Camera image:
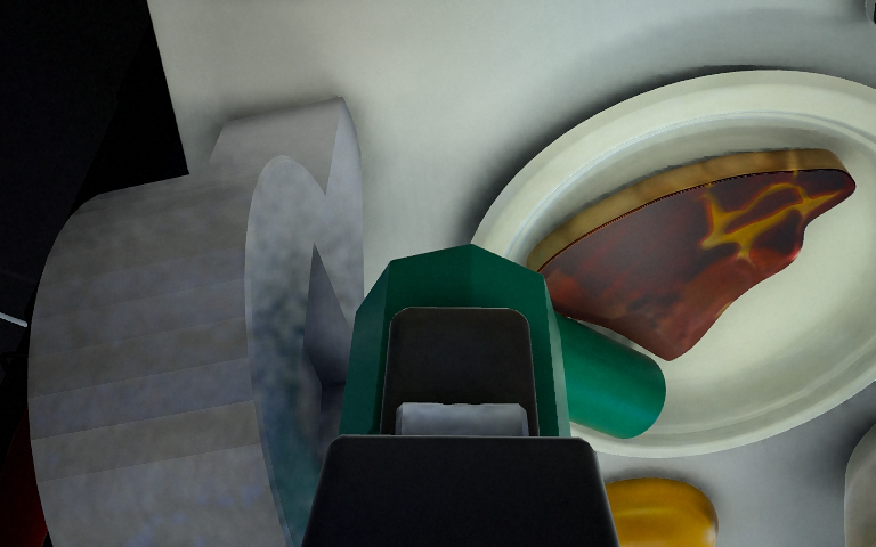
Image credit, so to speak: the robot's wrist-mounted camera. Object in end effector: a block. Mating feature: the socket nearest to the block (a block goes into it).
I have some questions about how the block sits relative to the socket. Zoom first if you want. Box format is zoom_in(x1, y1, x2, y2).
zoom_in(170, 27, 690, 547)
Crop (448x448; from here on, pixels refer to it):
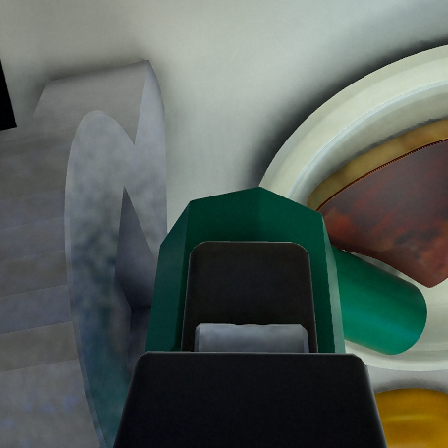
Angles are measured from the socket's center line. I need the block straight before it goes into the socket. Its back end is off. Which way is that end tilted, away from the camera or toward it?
Toward the camera.
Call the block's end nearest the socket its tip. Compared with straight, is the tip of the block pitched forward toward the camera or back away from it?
The tip is pitched back away from the camera.
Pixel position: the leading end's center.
(163, 334)
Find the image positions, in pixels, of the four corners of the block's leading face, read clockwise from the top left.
(157, 239), (184, 293), (169, 440), (135, 387)
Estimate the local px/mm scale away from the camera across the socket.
1.1
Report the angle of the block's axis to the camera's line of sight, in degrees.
71°
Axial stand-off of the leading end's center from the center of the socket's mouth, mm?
3.1 mm
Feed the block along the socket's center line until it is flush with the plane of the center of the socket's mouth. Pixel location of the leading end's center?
(149, 336)
